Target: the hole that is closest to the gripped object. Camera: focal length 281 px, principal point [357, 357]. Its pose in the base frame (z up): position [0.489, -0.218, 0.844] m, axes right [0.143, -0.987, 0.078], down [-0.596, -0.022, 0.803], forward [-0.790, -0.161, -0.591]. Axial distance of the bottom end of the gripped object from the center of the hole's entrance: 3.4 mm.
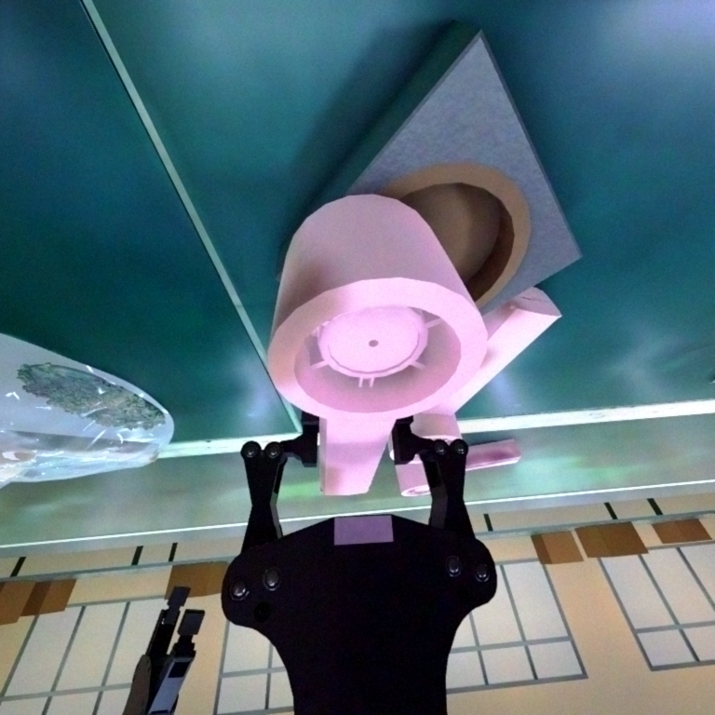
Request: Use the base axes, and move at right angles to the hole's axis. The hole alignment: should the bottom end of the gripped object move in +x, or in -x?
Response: +x

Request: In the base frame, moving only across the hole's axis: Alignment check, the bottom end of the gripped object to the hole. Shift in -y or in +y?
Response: -y

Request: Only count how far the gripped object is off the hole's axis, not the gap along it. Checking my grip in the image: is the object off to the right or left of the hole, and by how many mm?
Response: Left, 26.3 mm

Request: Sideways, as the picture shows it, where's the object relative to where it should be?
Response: Too far left
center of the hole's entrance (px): [429, 269]

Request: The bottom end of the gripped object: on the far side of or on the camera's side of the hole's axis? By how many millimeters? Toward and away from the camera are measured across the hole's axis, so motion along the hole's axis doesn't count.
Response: camera's side, 9.2 mm
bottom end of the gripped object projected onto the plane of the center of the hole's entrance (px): [362, 271]

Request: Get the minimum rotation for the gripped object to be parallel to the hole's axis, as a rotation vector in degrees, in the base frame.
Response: [1, -5, 0]
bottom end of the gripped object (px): [362, 276]

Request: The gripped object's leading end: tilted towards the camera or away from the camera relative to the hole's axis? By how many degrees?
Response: away, 5 degrees

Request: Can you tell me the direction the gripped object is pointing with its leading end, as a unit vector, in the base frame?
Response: [-0.09, -0.01, -1.00]

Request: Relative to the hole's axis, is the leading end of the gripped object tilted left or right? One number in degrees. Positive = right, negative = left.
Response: -1
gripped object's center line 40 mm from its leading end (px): [374, 350]
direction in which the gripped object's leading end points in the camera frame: [-0.08, -0.75, 0.66]
